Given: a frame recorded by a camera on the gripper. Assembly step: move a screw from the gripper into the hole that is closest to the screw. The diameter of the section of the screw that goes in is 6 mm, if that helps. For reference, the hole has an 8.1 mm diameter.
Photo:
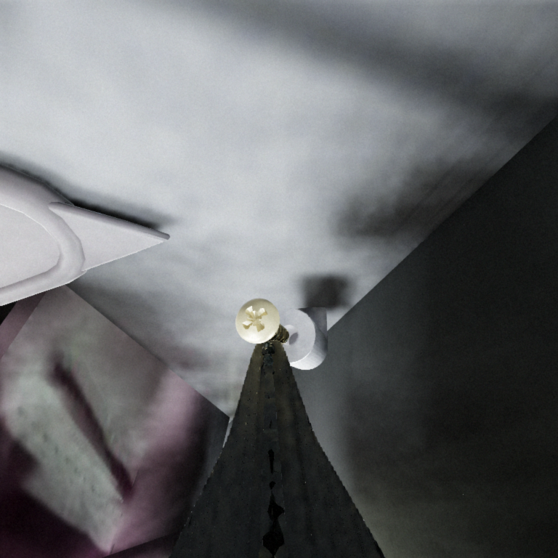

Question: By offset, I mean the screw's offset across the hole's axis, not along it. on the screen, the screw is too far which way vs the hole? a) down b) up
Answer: a

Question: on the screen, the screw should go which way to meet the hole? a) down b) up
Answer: b

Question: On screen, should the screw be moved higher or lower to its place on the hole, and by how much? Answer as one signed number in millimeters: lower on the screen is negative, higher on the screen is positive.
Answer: +4 mm

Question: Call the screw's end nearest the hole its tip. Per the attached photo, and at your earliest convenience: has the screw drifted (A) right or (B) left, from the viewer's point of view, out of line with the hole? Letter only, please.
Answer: A
